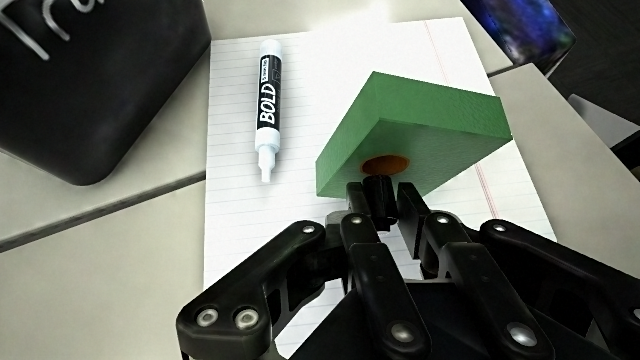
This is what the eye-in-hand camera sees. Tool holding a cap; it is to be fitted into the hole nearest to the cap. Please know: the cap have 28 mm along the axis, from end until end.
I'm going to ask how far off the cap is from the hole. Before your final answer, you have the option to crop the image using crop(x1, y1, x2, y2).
crop(310, 120, 450, 260)
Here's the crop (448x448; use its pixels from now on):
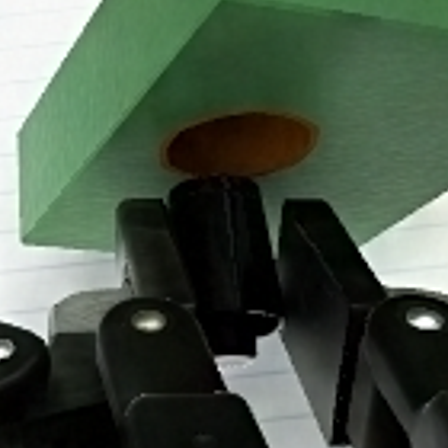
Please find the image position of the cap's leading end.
x=213, y=191
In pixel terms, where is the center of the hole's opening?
x=237, y=147
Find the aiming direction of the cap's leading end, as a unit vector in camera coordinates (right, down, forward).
[-0.01, -0.92, 0.40]
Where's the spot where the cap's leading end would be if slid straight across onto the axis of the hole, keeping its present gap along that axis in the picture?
x=239, y=159
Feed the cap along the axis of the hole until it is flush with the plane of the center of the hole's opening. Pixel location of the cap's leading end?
x=212, y=180
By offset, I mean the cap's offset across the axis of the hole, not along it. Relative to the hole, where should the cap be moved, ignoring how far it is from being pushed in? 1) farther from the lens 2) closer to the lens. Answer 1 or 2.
2
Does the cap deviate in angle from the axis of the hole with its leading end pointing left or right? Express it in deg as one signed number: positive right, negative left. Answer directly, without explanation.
1
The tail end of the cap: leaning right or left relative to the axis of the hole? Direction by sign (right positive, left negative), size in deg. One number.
-1
